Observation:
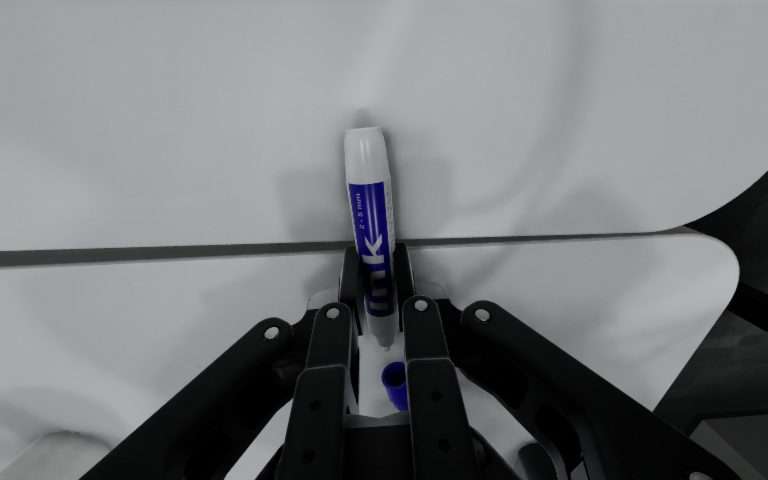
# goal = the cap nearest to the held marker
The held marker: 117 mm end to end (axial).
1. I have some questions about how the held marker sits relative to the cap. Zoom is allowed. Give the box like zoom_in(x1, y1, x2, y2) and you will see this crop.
zoom_in(330, 300, 450, 420)
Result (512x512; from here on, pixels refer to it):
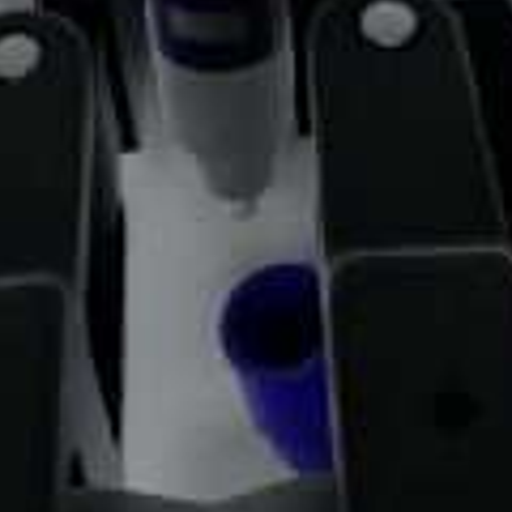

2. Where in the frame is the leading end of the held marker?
(242, 208)

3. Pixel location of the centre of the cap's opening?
(281, 319)

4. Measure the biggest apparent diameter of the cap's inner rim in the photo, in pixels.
105 px

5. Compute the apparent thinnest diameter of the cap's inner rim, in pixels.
91 px

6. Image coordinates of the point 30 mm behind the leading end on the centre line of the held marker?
(224, 37)

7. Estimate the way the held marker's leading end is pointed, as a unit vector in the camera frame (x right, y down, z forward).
[0.08, 0.89, 0.45]

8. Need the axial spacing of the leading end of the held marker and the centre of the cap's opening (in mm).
23.7 mm

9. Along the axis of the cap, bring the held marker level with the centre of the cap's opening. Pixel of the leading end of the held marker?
(280, 321)

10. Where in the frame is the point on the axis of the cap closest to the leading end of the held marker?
(243, 206)

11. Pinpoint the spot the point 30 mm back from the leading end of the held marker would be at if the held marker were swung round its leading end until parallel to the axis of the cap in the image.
(186, 40)

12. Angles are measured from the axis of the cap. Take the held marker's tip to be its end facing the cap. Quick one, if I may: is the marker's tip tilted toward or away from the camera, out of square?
Away

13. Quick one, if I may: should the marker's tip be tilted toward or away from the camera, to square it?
Toward

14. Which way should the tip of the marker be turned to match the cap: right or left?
Right

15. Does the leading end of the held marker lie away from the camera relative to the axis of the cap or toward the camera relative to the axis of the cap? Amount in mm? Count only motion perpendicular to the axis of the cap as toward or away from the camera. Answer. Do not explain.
toward, 0.2 mm
